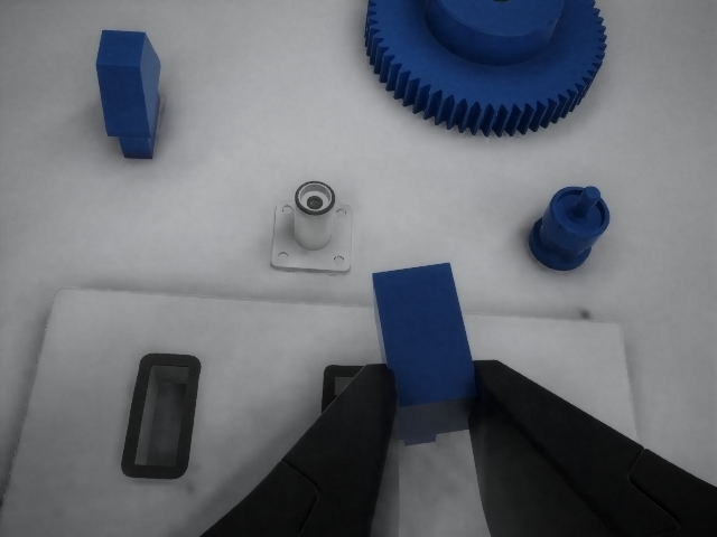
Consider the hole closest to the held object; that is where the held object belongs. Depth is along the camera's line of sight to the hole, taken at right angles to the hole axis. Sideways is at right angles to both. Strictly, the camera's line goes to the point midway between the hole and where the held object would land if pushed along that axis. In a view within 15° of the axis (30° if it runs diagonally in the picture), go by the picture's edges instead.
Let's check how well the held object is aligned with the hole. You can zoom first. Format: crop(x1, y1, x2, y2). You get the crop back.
crop(300, 260, 560, 520)
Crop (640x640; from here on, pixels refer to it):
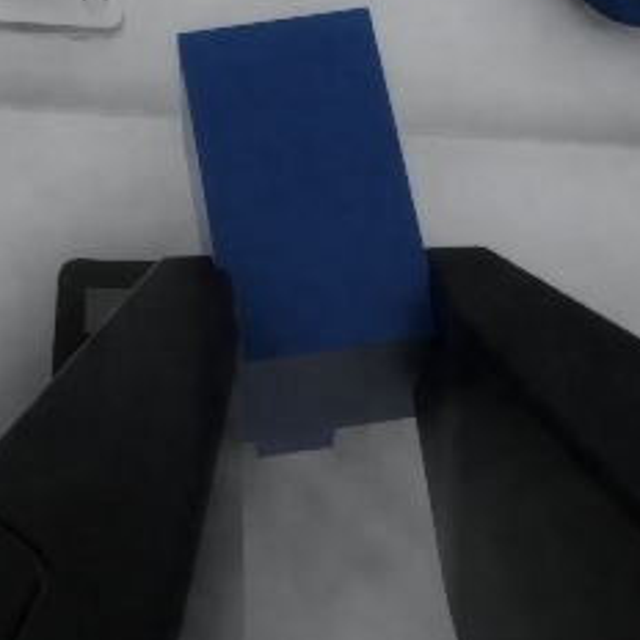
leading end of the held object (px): (290, 327)
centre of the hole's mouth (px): (144, 401)
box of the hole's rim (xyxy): [79, 286, 206, 522]
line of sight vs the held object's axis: 18.7°
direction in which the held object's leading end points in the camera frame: [0.04, 0.47, 0.88]
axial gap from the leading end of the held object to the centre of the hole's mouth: 13.3 mm
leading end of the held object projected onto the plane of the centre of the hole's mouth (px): (263, 382)
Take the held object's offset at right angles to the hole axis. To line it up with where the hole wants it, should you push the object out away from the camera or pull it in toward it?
Pull in
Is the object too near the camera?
No
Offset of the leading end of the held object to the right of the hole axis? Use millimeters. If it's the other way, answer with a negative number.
8.0
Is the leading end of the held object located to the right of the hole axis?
yes
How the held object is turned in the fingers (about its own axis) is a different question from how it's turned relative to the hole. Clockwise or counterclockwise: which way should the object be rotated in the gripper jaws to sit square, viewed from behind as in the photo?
Clockwise
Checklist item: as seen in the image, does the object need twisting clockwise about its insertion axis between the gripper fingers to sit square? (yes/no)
Yes
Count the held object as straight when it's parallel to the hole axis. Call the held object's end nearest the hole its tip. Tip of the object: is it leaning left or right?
Right.
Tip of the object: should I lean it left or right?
Left.
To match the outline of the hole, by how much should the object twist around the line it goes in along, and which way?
Clockwise, 8.1°.
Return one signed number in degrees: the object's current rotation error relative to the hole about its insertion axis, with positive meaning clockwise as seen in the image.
-8.1
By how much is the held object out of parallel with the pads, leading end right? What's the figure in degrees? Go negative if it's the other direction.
1.4
